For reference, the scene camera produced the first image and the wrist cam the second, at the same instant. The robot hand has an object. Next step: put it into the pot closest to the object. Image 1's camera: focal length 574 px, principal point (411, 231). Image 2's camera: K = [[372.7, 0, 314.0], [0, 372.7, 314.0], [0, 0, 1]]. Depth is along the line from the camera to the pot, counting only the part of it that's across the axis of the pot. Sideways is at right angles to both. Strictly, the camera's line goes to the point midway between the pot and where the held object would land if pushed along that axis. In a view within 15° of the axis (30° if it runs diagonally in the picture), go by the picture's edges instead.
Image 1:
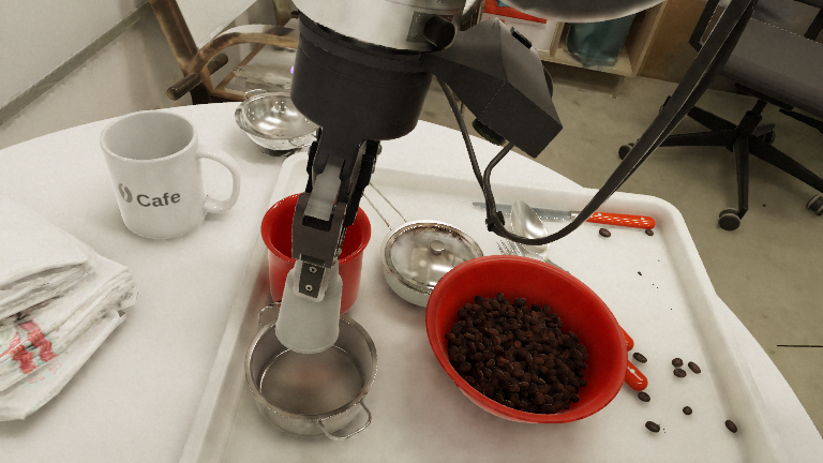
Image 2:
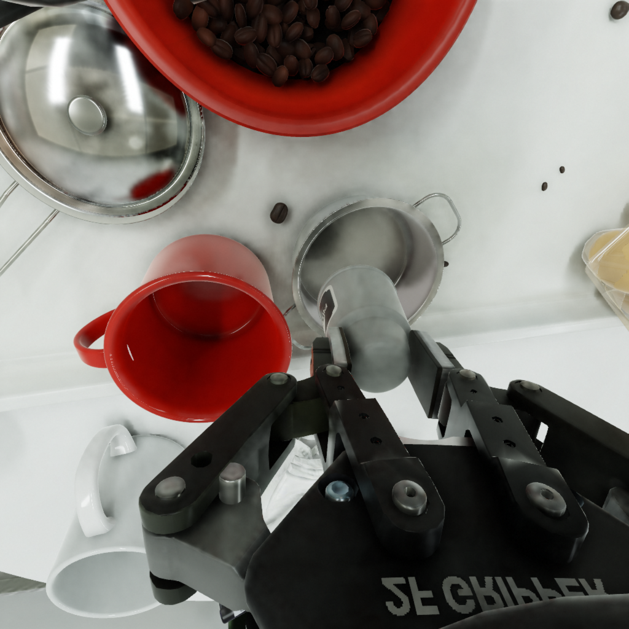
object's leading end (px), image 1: (307, 330)
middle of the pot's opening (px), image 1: (312, 359)
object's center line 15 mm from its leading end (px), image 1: (309, 316)
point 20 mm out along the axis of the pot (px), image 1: (312, 343)
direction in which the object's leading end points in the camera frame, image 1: [-0.21, 0.81, 0.55]
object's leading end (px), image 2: (357, 302)
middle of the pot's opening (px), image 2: (370, 279)
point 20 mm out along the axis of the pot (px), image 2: (381, 292)
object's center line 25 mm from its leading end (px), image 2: (363, 321)
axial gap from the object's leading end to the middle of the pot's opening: 17.0 mm
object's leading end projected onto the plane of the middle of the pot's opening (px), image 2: (349, 290)
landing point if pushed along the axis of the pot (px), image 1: (307, 343)

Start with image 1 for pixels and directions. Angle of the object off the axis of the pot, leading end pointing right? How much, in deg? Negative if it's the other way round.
-6

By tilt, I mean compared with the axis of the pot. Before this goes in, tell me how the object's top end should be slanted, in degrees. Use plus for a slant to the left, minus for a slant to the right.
+6°

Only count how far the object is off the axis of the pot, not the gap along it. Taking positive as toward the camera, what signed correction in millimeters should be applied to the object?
+14.1 mm

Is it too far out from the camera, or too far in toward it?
Too far out from the camera, 14.1 mm.

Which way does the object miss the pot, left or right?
left

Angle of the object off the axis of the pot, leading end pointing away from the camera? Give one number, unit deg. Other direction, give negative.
-9
